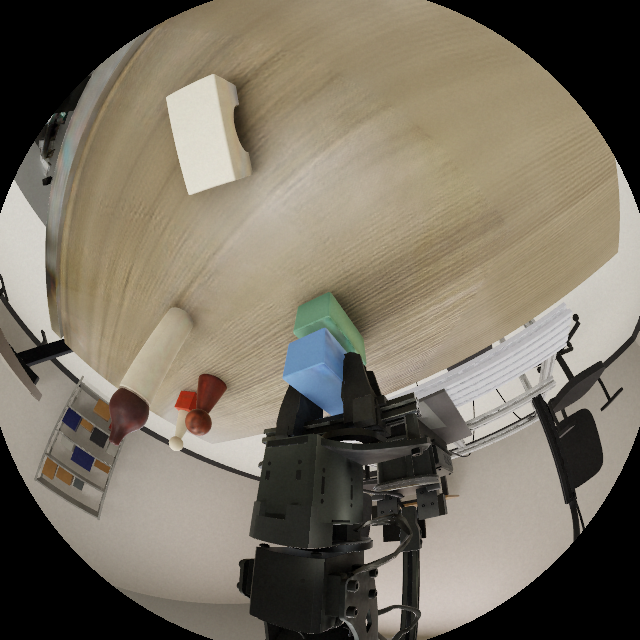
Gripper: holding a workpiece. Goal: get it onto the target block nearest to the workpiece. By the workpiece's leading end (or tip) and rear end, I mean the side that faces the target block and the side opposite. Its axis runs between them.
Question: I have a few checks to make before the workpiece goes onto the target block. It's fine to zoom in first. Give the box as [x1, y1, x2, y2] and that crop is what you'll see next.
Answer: [250, 320, 380, 450]
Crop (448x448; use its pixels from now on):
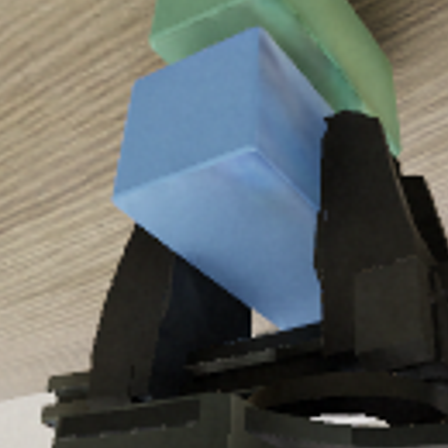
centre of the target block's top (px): (283, 104)
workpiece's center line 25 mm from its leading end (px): (279, 251)
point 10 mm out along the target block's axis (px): (283, 141)
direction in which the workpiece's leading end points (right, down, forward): [0.04, -0.65, 0.76]
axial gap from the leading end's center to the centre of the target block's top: 11 mm
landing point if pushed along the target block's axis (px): (281, 103)
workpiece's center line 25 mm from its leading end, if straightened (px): (279, 250)
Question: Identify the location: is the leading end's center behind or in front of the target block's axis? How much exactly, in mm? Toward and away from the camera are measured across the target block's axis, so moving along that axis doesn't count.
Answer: 0 mm
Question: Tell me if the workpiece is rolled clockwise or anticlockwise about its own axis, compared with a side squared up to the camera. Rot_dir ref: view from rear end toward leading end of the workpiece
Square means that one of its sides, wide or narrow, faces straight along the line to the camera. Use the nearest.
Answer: anticlockwise
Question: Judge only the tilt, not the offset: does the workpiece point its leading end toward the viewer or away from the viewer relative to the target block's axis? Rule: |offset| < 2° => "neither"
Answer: neither
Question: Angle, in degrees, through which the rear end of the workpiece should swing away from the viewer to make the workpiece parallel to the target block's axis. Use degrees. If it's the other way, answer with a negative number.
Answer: 0
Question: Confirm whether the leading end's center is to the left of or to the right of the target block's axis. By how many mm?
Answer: 0 mm
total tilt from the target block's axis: 0°
